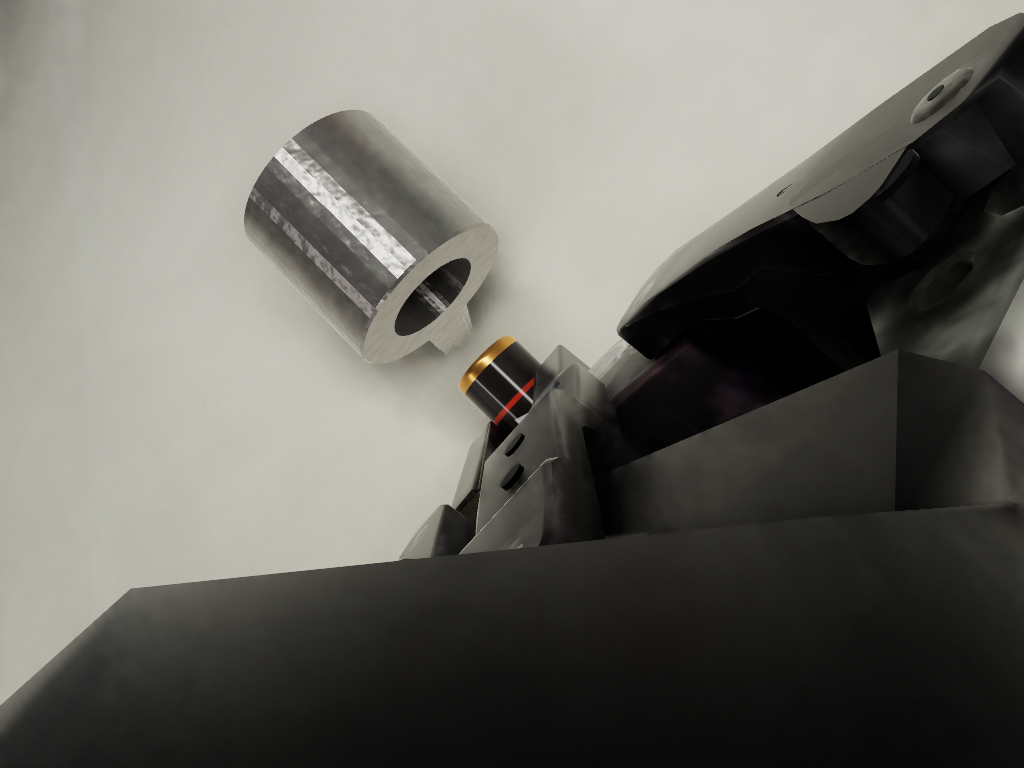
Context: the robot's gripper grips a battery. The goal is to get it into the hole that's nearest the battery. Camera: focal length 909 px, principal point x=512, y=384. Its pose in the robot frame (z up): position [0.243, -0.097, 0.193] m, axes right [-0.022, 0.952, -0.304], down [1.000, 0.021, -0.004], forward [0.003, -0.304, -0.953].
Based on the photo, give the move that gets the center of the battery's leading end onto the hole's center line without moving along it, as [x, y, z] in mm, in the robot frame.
[-1.0, 0.9, -2.3]
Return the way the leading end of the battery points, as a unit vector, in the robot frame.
[-0.68, -0.72, 0.13]
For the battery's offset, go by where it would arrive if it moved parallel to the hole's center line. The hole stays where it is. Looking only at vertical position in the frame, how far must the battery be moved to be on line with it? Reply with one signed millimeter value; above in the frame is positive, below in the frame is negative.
+2 mm
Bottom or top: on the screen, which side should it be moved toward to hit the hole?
top
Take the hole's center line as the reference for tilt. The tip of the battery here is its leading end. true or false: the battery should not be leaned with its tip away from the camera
false
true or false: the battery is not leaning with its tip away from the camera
true
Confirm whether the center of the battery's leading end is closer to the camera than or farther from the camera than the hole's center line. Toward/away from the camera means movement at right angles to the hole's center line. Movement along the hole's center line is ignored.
Closer
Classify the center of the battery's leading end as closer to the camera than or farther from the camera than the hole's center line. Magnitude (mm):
Closer, 2 mm
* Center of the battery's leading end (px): x=482, y=359
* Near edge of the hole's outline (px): x=419, y=284
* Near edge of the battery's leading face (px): x=478, y=355
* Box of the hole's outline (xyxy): [394, 258, 470, 336]
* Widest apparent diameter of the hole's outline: 103 px
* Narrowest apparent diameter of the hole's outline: 37 px
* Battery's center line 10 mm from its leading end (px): x=521, y=397
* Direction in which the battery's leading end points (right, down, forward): [-0.71, -0.69, 0.10]
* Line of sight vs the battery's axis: 82.1°
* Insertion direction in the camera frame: [-0.69, -0.68, 0.22]
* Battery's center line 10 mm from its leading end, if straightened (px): x=520, y=397
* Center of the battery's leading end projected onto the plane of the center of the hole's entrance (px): x=423, y=302
